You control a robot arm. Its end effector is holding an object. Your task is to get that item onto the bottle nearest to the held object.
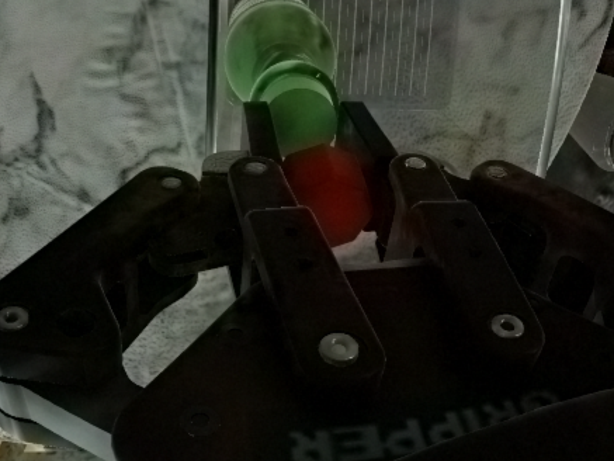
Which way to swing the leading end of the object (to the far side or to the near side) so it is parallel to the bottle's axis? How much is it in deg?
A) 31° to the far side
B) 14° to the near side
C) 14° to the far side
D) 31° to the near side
C
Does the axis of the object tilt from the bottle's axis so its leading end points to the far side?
no
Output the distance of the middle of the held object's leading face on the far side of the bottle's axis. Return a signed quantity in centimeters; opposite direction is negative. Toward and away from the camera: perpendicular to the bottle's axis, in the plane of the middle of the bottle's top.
0.92
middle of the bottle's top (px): [299, 125]
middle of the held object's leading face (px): [317, 183]
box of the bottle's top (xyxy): [262, 88, 337, 160]
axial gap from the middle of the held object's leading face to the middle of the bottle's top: 2.10 cm
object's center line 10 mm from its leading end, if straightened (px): [322, 200]
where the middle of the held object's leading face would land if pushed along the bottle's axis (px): [308, 153]
